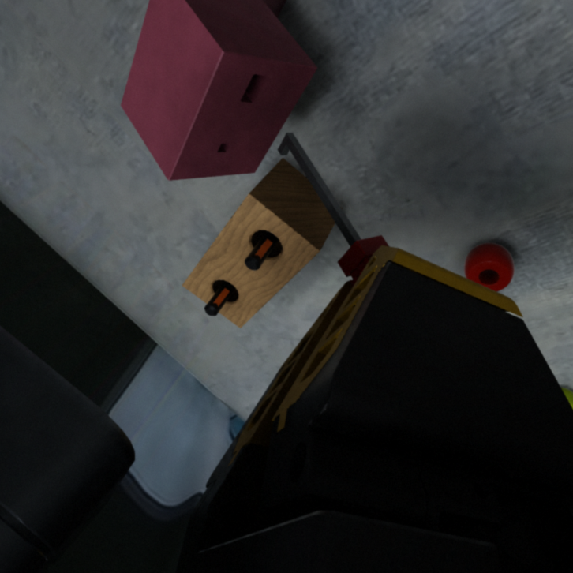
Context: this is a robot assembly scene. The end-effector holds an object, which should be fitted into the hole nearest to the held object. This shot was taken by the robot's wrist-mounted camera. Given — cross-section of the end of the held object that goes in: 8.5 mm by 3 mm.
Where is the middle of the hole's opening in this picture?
(253, 89)
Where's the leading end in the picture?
(284, 141)
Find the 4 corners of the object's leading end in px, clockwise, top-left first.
(286, 132), (293, 132), (283, 149), (276, 149)
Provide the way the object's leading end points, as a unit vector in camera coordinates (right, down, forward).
[-0.49, -0.81, 0.31]
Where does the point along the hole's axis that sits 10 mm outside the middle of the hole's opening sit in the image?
(267, 107)
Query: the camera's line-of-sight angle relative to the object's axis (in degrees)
55°
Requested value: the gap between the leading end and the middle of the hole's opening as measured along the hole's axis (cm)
2.5 cm
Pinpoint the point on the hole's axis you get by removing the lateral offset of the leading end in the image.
(290, 137)
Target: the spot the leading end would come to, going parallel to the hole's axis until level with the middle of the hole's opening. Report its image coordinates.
(248, 91)
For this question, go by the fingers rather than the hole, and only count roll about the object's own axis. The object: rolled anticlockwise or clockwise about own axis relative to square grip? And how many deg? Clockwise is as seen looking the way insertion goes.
Clockwise, 1°
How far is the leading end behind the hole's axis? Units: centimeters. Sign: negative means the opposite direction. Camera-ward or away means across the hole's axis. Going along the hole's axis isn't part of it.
-0.1
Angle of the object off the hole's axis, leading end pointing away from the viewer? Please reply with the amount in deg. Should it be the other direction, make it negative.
5
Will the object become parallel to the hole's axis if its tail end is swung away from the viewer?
Yes
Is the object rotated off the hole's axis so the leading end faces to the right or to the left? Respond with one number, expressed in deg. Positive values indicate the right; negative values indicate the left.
4
